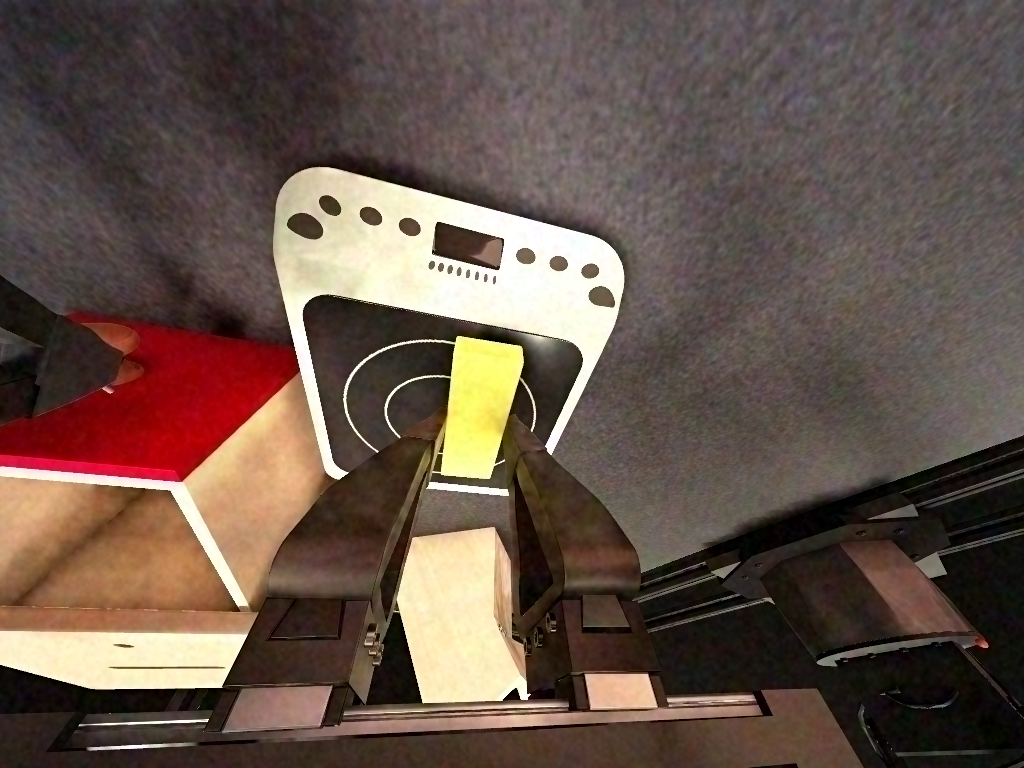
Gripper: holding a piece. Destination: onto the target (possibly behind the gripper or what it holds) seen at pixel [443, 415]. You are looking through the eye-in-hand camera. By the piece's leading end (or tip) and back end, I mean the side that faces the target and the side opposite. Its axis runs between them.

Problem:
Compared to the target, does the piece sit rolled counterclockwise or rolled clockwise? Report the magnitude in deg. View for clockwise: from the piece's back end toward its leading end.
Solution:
counterclockwise, 1°

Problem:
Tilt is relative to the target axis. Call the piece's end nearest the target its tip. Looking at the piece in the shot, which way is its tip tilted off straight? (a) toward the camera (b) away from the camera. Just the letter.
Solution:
a

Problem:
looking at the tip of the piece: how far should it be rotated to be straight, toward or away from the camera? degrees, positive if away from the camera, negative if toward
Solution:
+2°

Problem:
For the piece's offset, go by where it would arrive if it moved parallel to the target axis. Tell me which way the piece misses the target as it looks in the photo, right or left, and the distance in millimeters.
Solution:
Right, 16.1 millimeters

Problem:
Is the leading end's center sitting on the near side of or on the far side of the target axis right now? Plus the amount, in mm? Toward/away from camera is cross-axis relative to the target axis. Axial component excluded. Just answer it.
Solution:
near side, 21.6 mm

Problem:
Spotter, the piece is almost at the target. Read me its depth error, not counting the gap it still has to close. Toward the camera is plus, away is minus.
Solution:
+21.6 mm

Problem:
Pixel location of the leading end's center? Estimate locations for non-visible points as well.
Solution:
(476, 410)

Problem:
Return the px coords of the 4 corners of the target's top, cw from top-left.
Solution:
(273, 248), (615, 321), (528, 498), (328, 479)

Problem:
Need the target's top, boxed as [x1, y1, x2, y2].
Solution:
[273, 248, 615, 498]

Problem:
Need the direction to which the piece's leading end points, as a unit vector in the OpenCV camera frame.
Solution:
[-0.04, -0.64, 0.77]

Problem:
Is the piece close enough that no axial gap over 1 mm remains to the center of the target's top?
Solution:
no

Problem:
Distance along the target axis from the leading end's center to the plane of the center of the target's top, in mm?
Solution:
14.9 mm

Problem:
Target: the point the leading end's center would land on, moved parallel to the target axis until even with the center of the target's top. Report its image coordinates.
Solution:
(478, 390)

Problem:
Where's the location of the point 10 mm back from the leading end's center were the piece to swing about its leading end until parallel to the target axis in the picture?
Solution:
(475, 425)
